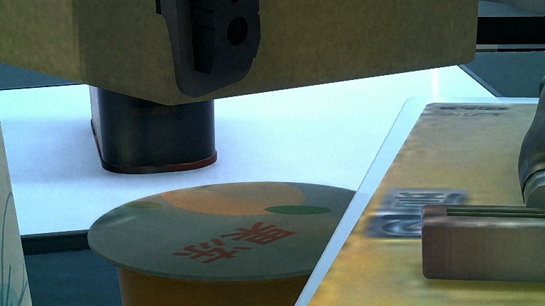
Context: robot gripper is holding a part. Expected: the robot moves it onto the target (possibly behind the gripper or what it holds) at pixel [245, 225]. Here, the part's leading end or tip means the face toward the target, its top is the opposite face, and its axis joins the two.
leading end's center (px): (230, 61)
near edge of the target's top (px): (248, 276)
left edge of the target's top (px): (86, 232)
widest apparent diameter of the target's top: 318 px
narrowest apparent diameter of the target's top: 94 px
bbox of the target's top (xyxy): [87, 181, 404, 277]
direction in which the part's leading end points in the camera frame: [-0.06, 0.97, 0.21]
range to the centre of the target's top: 49.1 cm
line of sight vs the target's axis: 73°
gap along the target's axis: 43.9 mm
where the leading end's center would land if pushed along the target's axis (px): (238, 226)
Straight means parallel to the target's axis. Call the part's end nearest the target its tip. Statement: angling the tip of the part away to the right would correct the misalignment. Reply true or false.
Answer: true
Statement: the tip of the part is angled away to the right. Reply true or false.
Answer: false
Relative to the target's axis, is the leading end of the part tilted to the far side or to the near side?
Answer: near side
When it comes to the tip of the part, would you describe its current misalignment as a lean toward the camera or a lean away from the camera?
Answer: Toward
